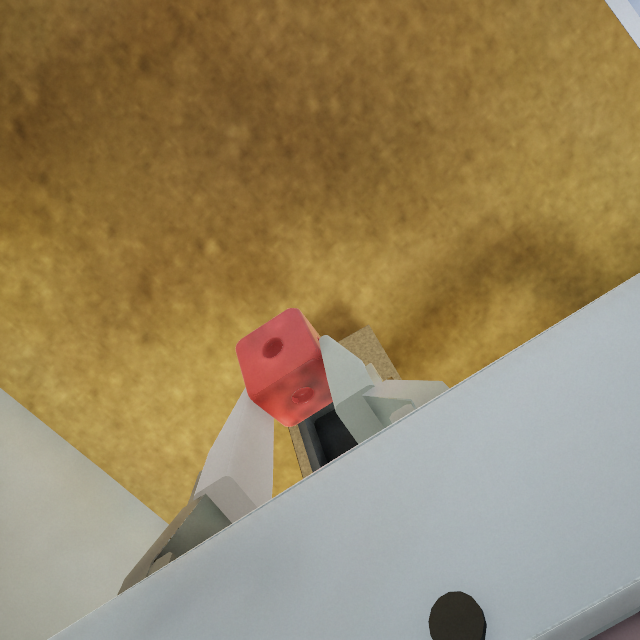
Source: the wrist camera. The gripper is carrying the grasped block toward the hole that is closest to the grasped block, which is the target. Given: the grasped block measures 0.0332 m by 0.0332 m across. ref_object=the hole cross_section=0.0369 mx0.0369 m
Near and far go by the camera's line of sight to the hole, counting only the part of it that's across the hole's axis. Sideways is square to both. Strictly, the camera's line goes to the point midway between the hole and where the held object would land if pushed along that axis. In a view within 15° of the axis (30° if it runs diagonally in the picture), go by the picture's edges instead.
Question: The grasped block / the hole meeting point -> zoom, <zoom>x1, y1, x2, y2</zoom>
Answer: <zoom>200, 310, 390, 500</zoom>
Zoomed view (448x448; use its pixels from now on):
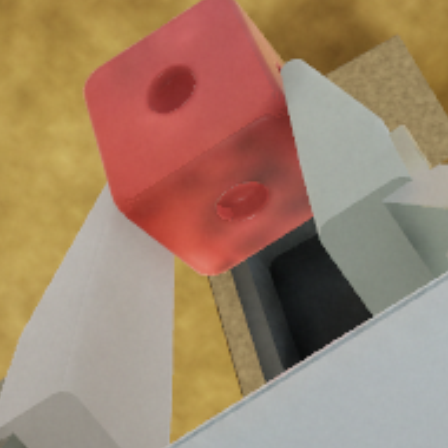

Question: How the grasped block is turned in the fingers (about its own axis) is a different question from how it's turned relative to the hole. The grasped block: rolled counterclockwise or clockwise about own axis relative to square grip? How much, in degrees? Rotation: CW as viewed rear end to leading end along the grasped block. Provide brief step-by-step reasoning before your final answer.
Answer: Across its leading end, its midline runs from (187, 219) to (324, 132)
Square in the fingers, that would run from (187, 219) to (324, 132)
So it's rolled about 0°
Answer: 0°

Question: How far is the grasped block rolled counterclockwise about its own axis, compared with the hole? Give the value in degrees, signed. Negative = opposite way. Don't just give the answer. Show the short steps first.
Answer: Across its leading end, its midline runs from (187, 219) to (324, 132)
Matched to the hole, that would run from (186, 216) to (326, 135)
So it's rolled about 3° counterclockwise
Answer: 3

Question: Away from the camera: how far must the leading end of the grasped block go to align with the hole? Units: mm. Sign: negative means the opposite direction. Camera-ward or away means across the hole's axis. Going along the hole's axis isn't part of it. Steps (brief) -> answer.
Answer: Leading end at (255, 175), hole at (333, 263)
Gap along the axis ≈ 35.1 mm
Pushed straight in, it lands at (321, 248)
Its miss has a component of 18.8 px away from the camera
Scale that way ≈ 3.9 px/mm
Offset = 18.8 / 3.9 = 4.8 mm
Answer: -4.8

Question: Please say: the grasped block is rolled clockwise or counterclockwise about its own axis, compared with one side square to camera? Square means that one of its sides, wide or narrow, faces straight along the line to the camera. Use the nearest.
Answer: Clockwise

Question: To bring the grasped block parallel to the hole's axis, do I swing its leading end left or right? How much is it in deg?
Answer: Left, 1°

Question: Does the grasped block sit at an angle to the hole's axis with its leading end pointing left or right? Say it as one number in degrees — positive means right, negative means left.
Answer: 1
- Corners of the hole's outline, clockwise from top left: (238, 235), (375, 160), (442, 295), (286, 379)
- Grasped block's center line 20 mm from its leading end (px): (206, 125)
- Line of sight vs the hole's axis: 32°
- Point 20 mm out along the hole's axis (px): (298, 224)
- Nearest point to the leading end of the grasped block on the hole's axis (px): (267, 191)
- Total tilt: 1°
